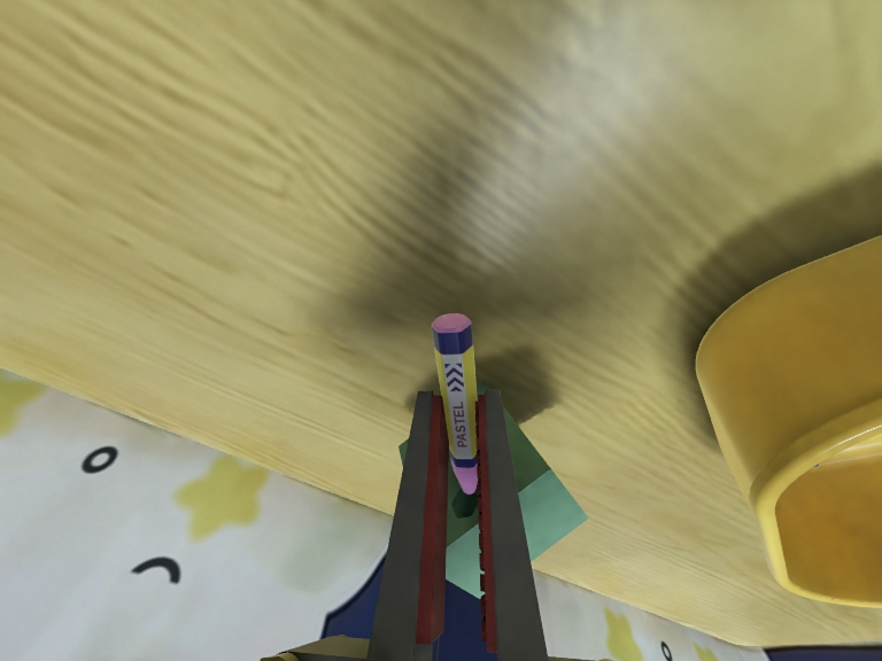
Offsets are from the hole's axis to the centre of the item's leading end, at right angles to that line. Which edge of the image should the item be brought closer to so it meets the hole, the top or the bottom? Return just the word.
bottom
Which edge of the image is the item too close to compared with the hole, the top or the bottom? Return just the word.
top
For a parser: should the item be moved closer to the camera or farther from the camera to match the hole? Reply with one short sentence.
It should be moved farther from the camera.
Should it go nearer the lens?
No
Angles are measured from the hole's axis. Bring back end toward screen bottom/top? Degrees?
Toward screen bottom, 23°
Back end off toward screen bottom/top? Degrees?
Toward screen top, 23°
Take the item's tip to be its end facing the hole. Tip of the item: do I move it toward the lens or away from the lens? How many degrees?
Toward the lens, 14°
